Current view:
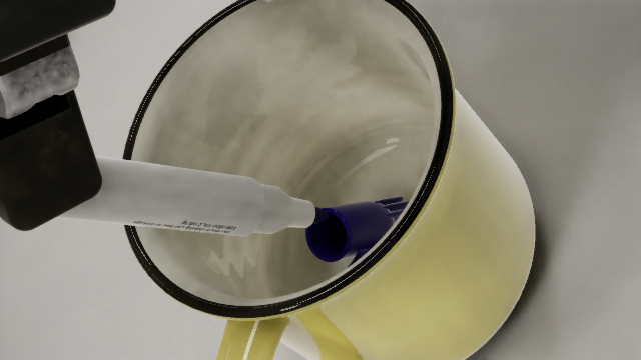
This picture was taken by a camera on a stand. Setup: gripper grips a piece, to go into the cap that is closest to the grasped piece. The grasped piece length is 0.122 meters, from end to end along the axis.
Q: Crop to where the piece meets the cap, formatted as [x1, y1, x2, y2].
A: [220, 90, 420, 290]
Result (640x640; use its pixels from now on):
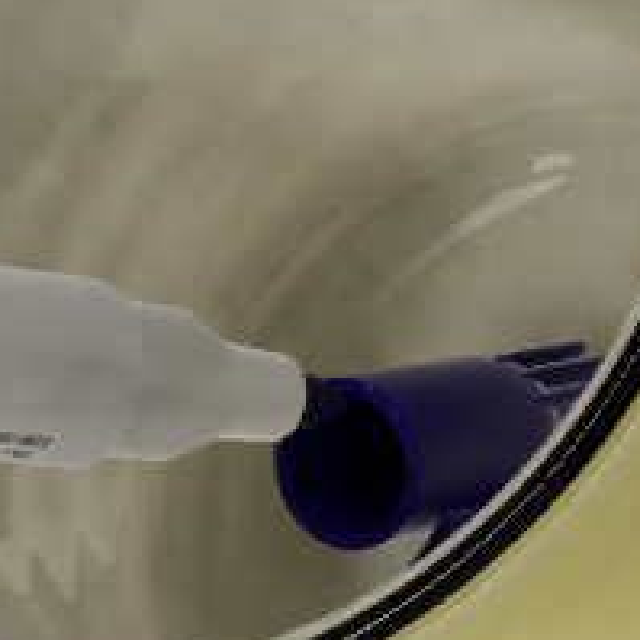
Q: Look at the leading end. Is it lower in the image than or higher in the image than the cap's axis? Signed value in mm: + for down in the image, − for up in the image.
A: -5.0
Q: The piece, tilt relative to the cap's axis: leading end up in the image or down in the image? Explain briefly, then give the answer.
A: Leading end at (341, 405)
30 mm back along its center line: (65, 371)
If it were straight, that would be at (120, 450)
The difference has a component of 89.5 px up in the image
At about 12.8 px/mm, that's 89.5 / 12.8 = 7.0 mm
Its rear end leans asin(7.0 / 30) = 13° that way, so its leading end points down in the image
=> Down
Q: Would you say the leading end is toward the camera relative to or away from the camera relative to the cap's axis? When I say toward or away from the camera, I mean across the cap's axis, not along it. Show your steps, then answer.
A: Leading end at (341, 405), cap at (343, 464)
Gap along the axis ≈ 13.3 mm
Pushed straight in, it lands at (428, 387)
Its miss has a component of 99.5 px toward the camera
Scale that way ≈ 9.36 px/mm
Offset = 99.5 / 9.36 = 10.6 mm
=> Toward
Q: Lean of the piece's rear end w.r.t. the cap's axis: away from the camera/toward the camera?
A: Away
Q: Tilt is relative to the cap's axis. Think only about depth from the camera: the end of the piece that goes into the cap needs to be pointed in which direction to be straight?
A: Away from the camera
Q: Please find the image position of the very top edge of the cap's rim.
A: (327, 391)
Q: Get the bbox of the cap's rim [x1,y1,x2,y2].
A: [283, 390, 405, 538]
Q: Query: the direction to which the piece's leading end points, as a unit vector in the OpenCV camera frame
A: [0.72, 0.11, 0.68]
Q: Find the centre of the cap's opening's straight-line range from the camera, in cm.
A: 32.3 cm
